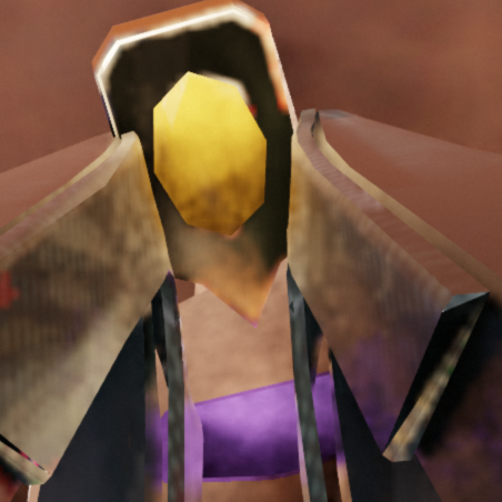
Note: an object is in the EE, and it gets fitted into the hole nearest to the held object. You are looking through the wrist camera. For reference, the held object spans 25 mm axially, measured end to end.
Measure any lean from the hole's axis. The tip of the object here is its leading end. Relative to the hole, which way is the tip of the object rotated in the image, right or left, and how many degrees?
Left, 4 degrees

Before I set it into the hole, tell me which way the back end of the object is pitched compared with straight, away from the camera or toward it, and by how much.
Away from the camera by 3°

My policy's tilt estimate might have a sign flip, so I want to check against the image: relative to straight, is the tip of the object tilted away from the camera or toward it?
The tip is tilted toward the camera.

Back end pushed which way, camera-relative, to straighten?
Toward the camera.

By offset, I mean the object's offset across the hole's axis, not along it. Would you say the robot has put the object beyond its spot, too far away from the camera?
Yes
